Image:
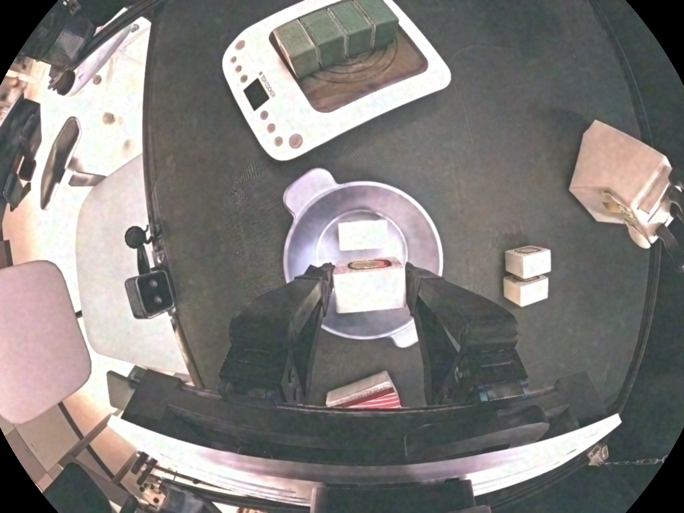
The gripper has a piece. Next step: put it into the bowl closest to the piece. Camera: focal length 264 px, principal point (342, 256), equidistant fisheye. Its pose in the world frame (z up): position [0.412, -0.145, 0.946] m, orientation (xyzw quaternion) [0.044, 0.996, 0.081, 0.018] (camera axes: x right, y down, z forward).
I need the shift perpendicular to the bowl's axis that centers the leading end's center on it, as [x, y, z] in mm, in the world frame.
[0.1, -2.2, 0.0]
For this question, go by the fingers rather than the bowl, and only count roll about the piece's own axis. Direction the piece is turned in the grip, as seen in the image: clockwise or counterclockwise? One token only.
counterclockwise
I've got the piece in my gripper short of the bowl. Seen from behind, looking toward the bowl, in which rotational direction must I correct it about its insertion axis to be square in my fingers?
Clockwise
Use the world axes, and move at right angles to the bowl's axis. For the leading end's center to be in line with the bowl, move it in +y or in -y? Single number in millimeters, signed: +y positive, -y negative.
-2
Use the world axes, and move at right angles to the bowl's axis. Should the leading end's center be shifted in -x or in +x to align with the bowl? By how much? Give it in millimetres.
0 mm
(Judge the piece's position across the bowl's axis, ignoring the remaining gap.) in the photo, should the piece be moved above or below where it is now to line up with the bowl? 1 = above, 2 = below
1
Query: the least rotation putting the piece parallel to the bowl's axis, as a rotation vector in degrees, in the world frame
[0, 0, 0]
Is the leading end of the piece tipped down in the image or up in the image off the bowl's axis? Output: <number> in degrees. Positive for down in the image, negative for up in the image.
-0.1
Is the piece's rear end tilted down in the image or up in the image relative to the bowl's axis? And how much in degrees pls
down, 0.1 deg
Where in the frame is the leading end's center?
(367, 274)
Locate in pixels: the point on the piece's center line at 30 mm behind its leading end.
(370, 288)
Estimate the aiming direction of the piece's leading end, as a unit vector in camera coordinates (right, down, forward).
[0.03, -0.16, 0.99]
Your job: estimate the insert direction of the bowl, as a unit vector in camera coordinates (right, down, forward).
[0.03, -0.16, 0.99]
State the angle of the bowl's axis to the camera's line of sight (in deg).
11.7 deg
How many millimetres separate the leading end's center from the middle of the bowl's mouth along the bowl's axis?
Hard to tell when looking along the axis: probably 15 to 35 mm. A side view would settle it.
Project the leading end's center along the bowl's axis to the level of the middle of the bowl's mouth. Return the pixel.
(365, 268)
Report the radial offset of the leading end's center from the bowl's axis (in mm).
2 mm
